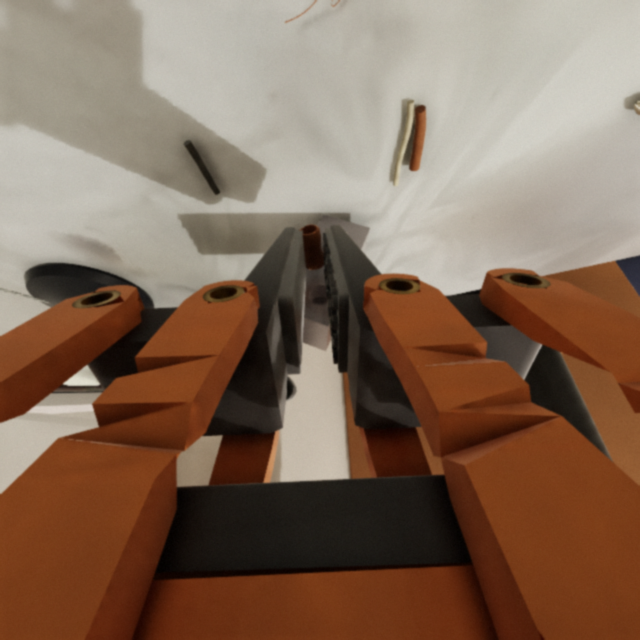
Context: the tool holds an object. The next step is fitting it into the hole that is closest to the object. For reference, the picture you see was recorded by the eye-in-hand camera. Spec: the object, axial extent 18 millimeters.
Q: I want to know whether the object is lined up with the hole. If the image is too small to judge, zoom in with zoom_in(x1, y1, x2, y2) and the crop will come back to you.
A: zoom_in(240, 210, 360, 330)
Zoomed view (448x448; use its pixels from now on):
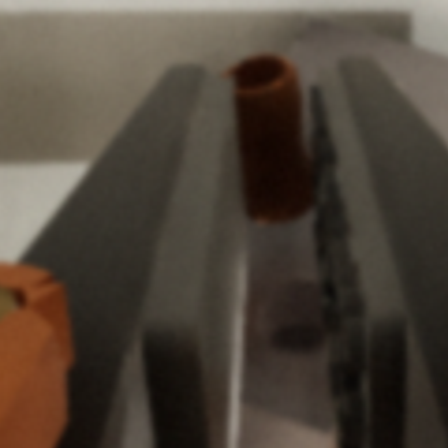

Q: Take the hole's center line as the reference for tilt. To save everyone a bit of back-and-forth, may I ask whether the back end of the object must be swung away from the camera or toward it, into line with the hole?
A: Toward

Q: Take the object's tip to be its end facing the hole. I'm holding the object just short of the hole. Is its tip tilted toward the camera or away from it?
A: Toward the camera.

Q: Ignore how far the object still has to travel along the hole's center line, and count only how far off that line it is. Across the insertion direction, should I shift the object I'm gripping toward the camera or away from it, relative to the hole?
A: I should shift it toward the camera.

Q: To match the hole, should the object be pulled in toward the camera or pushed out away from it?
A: Pulled in

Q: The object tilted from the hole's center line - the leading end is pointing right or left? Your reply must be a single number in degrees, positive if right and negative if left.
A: 8

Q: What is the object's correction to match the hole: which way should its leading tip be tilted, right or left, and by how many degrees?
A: Left, 8 degrees
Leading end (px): (283,206)
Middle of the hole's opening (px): (300,315)
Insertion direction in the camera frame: [-0.01, 0.44, 0.90]
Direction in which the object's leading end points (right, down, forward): [0.14, 0.63, 0.76]
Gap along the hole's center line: 9.6 mm
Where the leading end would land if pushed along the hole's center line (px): (283,254)
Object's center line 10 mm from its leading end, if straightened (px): (282,148)
